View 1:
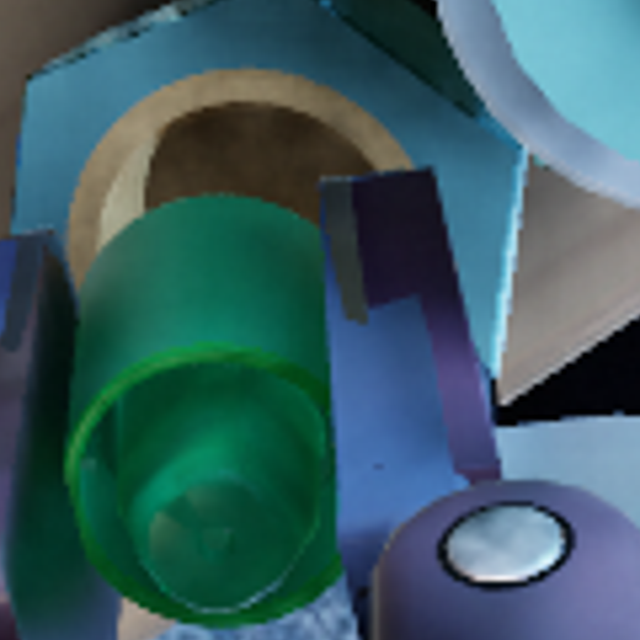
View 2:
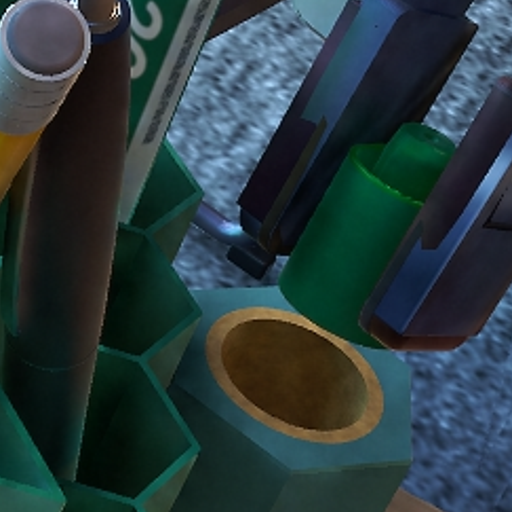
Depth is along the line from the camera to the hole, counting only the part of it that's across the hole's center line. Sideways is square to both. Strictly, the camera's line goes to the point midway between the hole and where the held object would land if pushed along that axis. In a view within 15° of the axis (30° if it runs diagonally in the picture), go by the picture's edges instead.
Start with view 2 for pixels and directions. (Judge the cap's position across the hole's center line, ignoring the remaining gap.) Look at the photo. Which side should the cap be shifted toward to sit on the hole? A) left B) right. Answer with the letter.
A
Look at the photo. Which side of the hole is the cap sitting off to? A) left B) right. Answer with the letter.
B
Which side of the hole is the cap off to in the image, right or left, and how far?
Right, 1.6 mm
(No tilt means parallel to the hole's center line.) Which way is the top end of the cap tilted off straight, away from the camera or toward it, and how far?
Away from the camera, 13 degrees
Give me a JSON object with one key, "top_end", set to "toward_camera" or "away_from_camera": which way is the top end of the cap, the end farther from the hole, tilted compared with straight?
{"top_end": "away_from_camera"}
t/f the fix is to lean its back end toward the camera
true
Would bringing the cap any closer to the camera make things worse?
No
